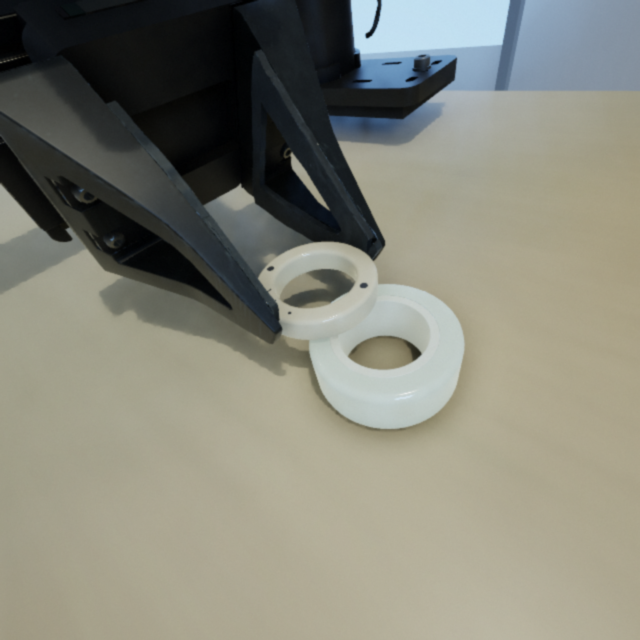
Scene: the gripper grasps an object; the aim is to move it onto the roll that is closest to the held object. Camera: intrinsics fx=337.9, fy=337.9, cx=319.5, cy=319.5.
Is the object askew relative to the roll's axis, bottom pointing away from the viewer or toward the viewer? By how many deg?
0 deg
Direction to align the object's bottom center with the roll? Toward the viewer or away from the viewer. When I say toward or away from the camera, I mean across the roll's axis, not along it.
toward
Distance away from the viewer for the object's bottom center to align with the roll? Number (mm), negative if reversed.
-19.0
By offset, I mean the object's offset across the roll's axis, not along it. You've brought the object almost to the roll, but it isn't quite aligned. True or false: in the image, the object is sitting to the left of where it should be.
True
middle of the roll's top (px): (382, 332)
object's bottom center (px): (318, 295)
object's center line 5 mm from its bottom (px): (316, 284)
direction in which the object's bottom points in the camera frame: [0.16, 0.67, 0.72]
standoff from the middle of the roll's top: 0.7 mm
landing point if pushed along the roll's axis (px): (319, 297)
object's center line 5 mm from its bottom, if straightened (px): (315, 284)
